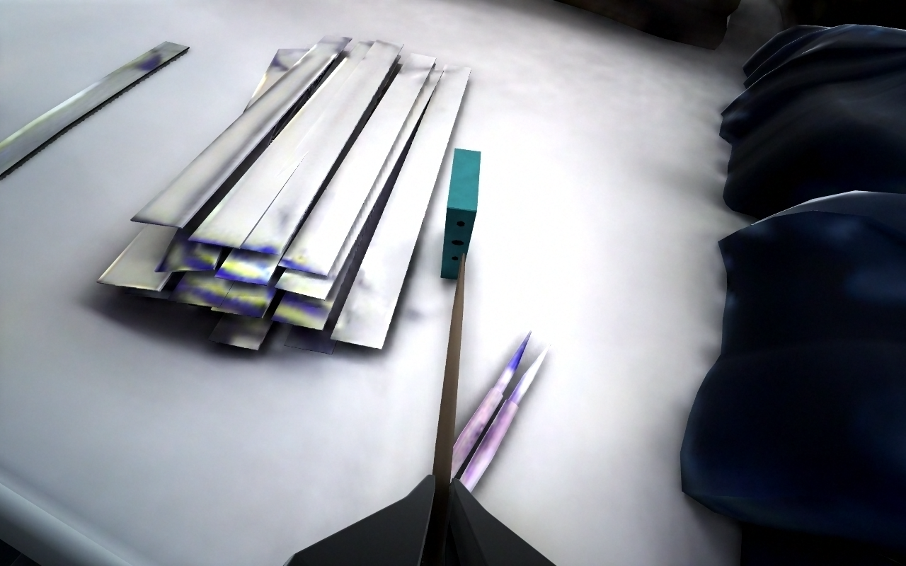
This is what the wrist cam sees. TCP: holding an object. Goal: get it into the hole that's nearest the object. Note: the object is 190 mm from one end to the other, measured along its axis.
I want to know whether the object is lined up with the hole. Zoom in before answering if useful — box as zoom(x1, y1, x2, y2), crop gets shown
zoom(430, 210, 530, 310)
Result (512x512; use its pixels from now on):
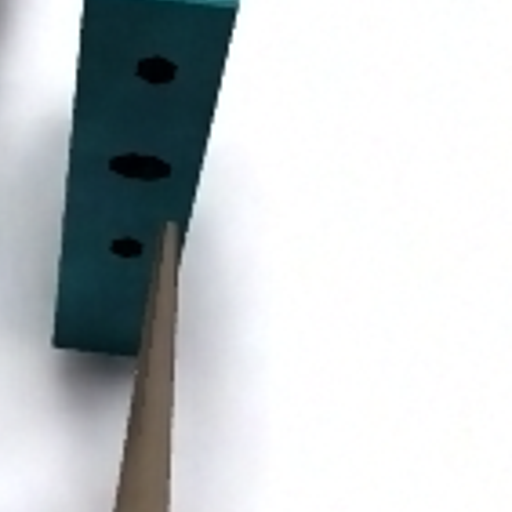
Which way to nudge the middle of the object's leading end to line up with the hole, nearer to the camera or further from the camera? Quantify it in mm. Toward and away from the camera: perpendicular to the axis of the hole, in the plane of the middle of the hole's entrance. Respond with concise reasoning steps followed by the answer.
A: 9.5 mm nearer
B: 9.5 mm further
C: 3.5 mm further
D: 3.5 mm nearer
Leading end at [169, 228], hole at [140, 167]
Gap along the axis ≈ 5.5 mm
Pushed straight in, it lands at [172, 188]
Its miss has a component of 18.4 px further from the camera
Scale that way ≈ 5.31 px/mm
Offset = 18.4 / 5.31 = 3.5 mm
So: D
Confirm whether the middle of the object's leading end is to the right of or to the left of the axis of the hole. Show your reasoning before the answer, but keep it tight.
Leading end at [169, 228], hole at [140, 167]
Gap along the axis ≈ 5.5 mm
Pushed straight in, it lands at [172, 188]
Its miss has a component of 34.3 px to the right
Scale that way ≈ 8.87 px/mm
Offset = 34.3 / 8.87 = 3.9 mm
So: right
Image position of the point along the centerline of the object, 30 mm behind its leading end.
[145, 472]
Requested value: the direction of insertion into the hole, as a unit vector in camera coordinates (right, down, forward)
[0.09, -0.87, 0.48]
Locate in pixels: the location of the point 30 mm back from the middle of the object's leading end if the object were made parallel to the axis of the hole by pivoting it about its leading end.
[147, 471]
